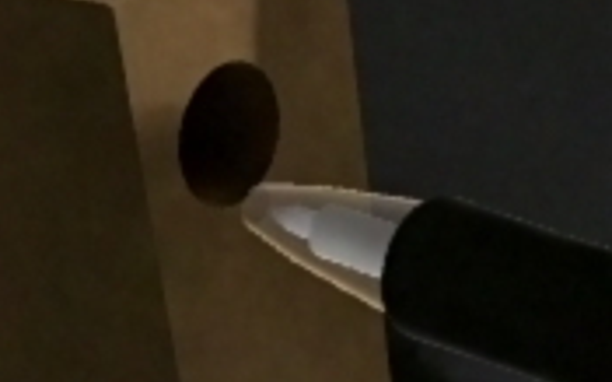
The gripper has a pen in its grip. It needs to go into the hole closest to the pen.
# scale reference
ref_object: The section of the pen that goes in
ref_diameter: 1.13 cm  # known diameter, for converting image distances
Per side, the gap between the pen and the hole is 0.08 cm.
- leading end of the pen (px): (255, 205)
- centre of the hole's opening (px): (230, 134)
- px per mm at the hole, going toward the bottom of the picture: 11.6
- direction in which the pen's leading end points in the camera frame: [-0.77, -0.27, 0.58]
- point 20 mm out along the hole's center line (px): (417, 176)
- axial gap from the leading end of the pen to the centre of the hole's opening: 0.0060 m
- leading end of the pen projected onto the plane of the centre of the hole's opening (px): (202, 192)
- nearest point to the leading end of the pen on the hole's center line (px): (283, 146)

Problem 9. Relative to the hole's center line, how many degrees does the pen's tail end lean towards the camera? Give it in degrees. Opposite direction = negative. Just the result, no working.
-2.3

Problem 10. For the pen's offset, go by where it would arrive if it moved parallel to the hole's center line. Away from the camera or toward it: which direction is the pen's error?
Toward the camera.

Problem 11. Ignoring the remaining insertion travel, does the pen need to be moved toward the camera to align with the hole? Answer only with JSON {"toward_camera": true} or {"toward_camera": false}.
{"toward_camera": false}

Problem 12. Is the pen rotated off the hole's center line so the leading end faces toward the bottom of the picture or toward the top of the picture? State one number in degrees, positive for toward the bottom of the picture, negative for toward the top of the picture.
-3.8

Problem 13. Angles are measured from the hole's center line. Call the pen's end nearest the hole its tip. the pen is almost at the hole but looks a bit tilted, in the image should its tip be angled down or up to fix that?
its tip should be angled down.
